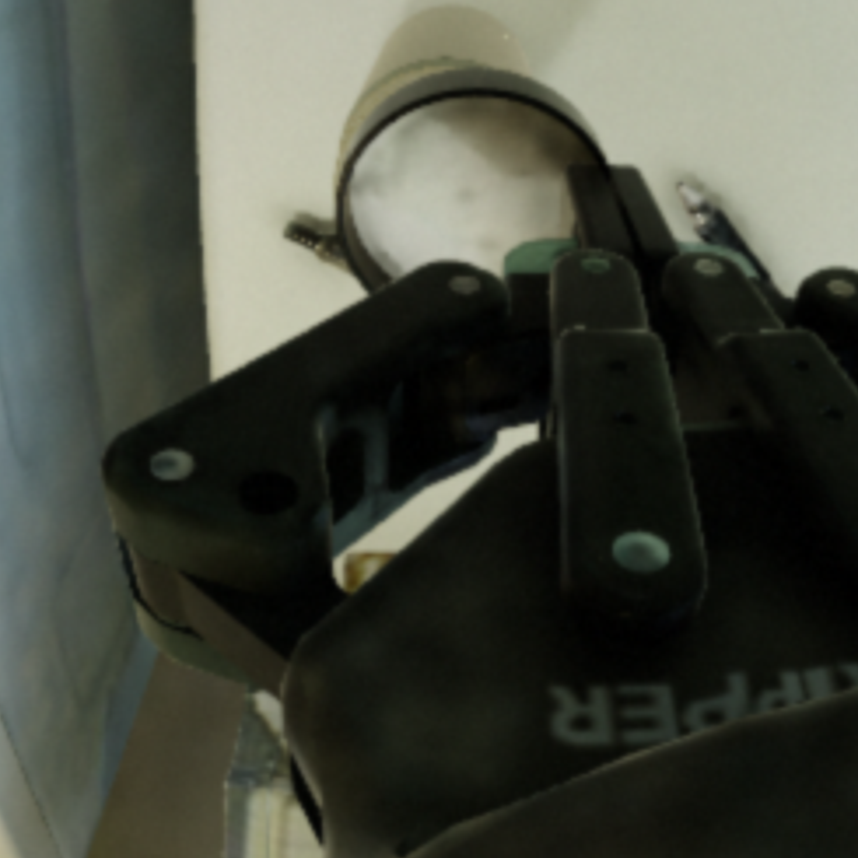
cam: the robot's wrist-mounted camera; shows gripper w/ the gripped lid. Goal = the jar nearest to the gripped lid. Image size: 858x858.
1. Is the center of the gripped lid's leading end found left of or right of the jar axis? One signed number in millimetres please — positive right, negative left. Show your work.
Leading end at x=476, y=191, jar at x=444, y=195
Gap along the axis ≈ 2.8 mm
Pushed straight on, it lands at x=475, y=186
Its miss has a component of 31.4 px right
Scale that way ≈ 5.12 px/mm
Offset = 31.4 / 5.12 = 6.1 mm
Final answer: 6.1

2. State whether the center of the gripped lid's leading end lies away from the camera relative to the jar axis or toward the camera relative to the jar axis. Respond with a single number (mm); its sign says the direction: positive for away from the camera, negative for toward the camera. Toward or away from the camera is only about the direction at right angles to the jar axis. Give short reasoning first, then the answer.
Leading end at x=476, y=191, jar at x=444, y=195
Gap along the axis ≈ 2.8 mm
Pushed straight on, it lands at x=475, y=186
Its miss has a component of 9.1 px toward the camera
Scale that way ≈ 4.83 px/mm
Offset = 9.1 / 4.83 = 1.9 mm
Final answer: -1.9
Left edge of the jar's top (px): x=332, y=194
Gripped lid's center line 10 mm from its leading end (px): x=477, y=214
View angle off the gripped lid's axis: 25°
